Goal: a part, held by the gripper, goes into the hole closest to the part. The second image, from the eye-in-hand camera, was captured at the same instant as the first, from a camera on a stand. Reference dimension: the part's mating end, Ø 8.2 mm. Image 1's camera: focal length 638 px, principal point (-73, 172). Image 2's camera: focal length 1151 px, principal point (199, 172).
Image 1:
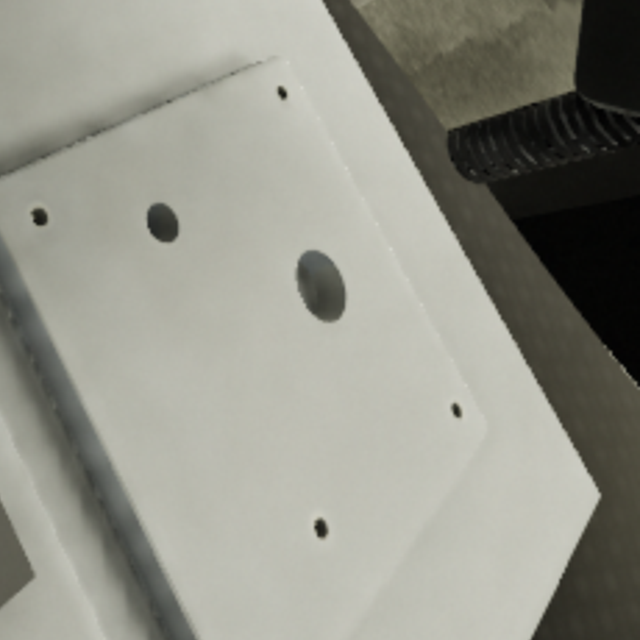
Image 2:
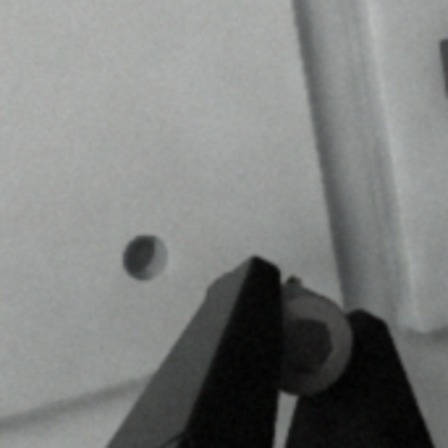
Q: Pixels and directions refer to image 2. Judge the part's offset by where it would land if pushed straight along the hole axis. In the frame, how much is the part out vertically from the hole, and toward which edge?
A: 3.7 mm, toward the top edge
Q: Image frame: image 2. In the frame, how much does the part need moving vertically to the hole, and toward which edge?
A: 3.7 mm, toward the bottom edge
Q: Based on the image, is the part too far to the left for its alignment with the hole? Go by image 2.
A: Yes
